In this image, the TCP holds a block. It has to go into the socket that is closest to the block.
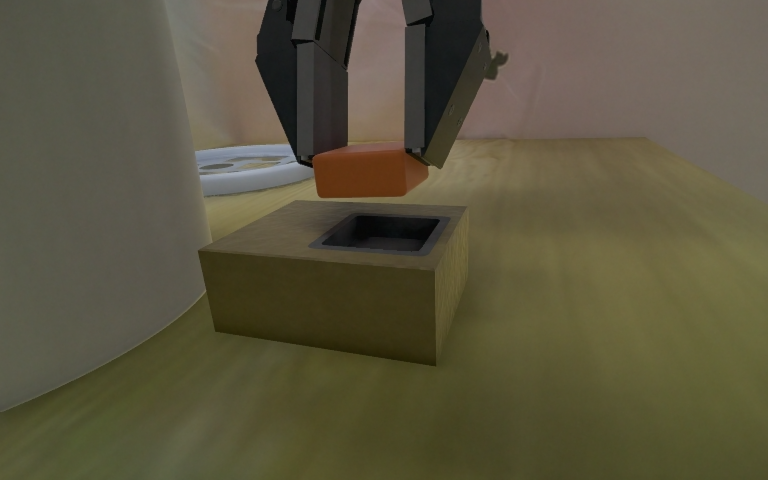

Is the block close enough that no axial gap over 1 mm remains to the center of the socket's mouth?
No

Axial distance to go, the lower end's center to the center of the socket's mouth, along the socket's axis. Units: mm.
14.0 mm

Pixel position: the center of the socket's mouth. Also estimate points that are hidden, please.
[384, 231]

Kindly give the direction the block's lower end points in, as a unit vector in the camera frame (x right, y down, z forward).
[0.10, 0.95, 0.30]

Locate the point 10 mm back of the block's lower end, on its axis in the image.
[373, 160]

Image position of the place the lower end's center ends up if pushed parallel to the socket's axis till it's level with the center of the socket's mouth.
[378, 227]

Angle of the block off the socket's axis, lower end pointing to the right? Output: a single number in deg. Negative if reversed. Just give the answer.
2

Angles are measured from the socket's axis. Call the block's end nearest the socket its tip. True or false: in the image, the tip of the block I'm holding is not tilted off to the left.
True

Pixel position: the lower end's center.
[376, 189]

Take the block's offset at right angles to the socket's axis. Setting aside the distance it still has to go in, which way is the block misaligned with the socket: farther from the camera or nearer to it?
Farther

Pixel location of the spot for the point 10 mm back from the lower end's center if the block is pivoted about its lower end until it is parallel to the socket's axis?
[374, 160]

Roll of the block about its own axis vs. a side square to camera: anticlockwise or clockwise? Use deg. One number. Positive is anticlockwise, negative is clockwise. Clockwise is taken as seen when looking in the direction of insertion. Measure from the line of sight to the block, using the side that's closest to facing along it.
-22

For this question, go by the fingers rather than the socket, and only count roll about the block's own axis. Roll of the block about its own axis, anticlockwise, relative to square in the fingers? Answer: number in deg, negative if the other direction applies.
-1

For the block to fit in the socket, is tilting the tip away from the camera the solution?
Yes
